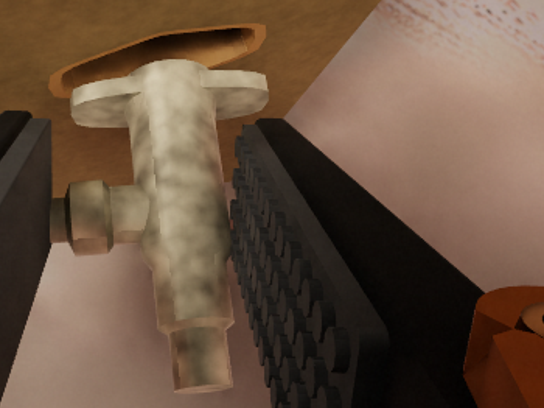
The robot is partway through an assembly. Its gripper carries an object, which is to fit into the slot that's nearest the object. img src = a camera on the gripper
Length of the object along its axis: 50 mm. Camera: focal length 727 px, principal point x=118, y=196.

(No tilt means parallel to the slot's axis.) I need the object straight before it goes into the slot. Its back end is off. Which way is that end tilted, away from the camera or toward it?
Toward the camera.
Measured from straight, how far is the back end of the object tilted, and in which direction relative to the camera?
5°, toward the camera
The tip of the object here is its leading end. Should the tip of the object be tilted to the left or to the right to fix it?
The tip should be tilted to the left.
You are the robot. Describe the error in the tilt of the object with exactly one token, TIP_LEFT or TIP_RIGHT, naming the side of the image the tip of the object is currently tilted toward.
TIP_RIGHT
